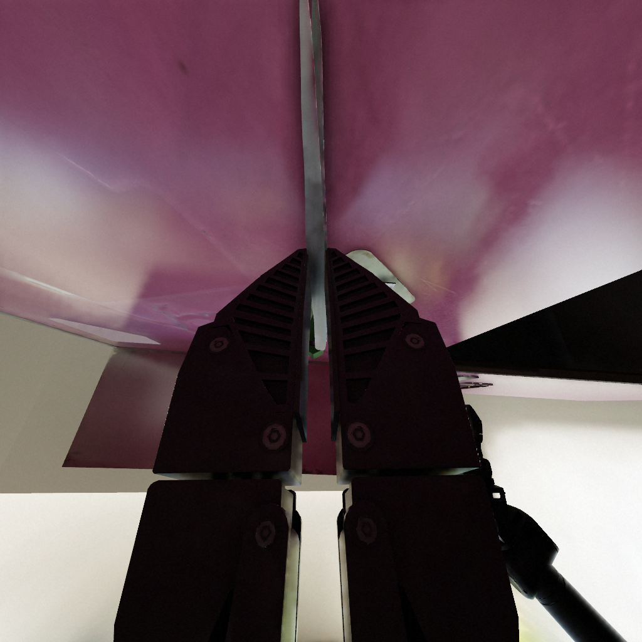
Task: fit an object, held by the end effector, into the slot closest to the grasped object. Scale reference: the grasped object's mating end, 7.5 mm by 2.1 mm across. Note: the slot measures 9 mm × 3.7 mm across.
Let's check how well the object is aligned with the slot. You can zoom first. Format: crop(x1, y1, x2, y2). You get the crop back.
crop(270, 300, 370, 400)
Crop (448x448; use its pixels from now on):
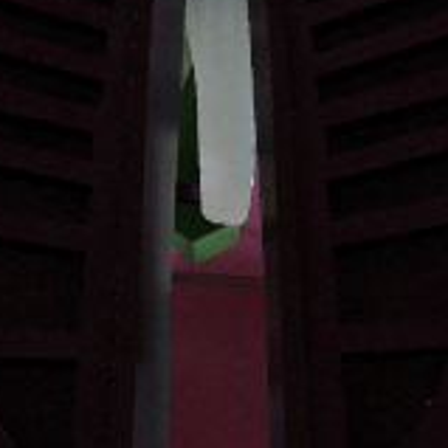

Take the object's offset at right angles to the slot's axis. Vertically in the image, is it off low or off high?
Low

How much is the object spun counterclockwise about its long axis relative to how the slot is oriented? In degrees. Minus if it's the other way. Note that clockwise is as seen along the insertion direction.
-5.6

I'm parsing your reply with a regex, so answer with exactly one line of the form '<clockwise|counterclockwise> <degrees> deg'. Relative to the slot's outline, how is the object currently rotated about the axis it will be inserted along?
clockwise 5.6 deg

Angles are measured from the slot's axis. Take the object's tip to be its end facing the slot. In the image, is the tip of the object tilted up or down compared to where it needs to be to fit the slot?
down

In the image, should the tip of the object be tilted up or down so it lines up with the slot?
up
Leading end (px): [225, 218]
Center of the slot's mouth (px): [195, 193]
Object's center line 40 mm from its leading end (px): [221, 56]
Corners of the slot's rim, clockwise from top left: [169, 181], [223, 183], [222, 204], [168, 202]
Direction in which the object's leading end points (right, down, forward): [0.01, 0.60, 0.80]
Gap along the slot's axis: 10 mm
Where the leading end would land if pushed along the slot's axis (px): [226, 233]
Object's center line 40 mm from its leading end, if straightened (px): [222, 132]
